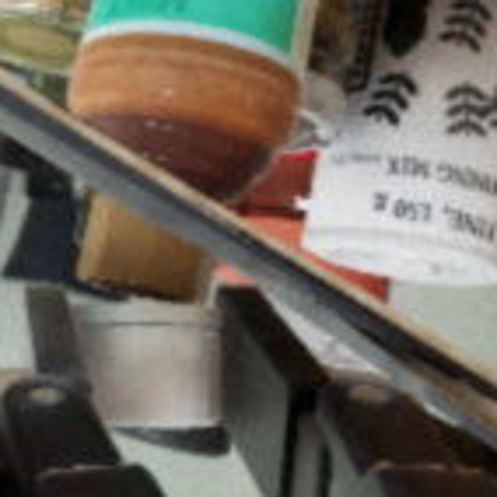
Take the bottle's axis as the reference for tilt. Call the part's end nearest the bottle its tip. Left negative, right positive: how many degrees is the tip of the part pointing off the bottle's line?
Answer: -13°
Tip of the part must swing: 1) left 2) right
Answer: 2
